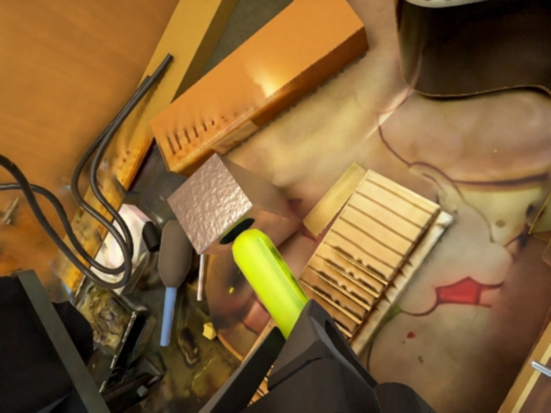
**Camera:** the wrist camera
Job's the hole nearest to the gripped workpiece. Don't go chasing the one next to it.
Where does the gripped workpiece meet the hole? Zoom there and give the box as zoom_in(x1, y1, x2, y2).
zoom_in(170, 190, 330, 350)
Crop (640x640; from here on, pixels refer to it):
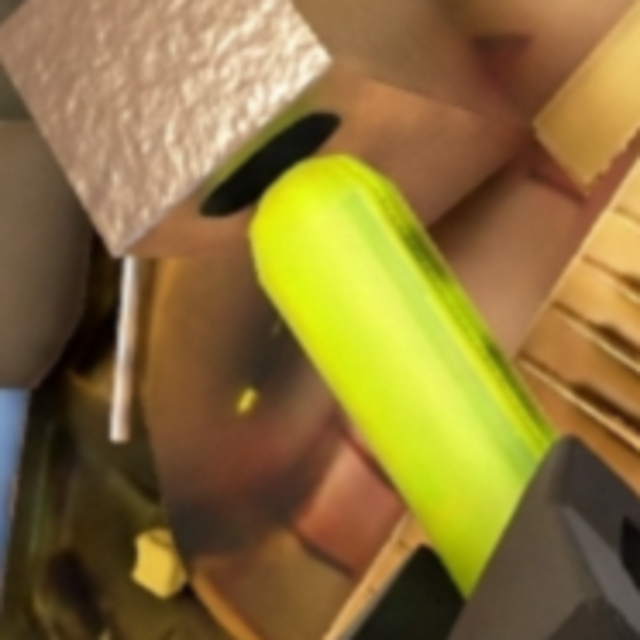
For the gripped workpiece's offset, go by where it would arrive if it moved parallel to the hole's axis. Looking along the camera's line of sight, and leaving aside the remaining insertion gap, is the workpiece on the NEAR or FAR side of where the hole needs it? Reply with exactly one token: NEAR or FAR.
FAR
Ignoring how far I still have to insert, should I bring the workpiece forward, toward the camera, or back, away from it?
I should bring it forward.
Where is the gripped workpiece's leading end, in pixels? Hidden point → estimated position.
(292, 180)
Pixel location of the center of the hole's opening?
(270, 165)
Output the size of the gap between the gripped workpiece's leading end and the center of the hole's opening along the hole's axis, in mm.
2.4
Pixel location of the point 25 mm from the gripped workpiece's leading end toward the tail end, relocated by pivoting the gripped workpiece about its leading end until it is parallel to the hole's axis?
(382, 317)
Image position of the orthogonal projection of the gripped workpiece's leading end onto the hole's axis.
(278, 178)
